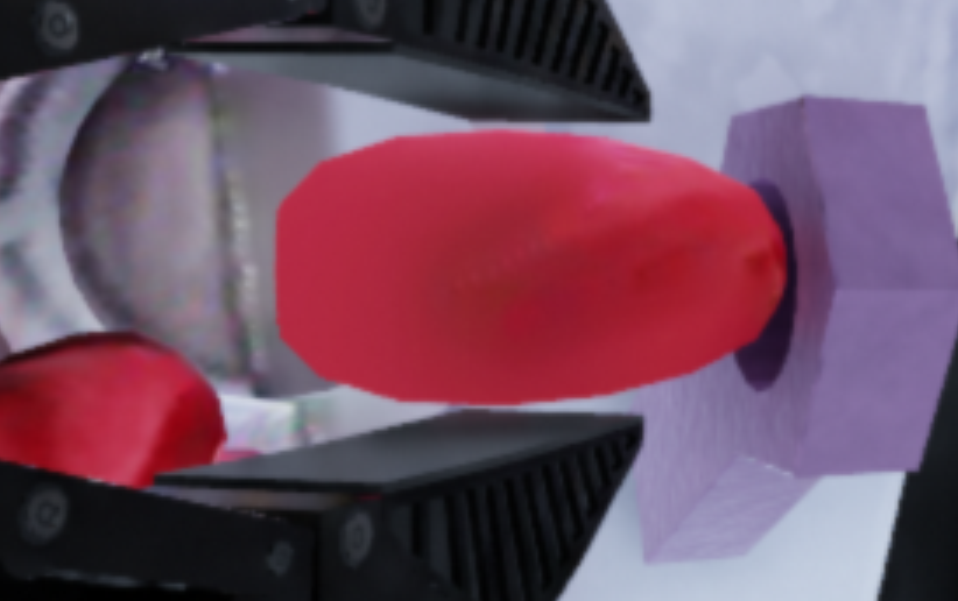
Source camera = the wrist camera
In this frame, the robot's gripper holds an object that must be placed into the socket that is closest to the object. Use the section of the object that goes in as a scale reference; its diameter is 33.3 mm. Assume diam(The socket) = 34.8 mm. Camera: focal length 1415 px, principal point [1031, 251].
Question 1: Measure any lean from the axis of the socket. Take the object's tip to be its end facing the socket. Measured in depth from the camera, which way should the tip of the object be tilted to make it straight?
Away from the camera
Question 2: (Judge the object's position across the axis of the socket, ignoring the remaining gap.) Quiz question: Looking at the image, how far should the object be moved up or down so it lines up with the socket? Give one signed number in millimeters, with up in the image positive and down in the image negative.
-3 mm
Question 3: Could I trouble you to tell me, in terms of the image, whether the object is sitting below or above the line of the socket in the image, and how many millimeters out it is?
Above, 3 mm
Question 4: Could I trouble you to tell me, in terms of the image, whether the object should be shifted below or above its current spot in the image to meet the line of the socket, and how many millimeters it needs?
Below, 3 mm
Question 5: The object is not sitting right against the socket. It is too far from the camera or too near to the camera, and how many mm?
Too near to the camera, by 15 mm.
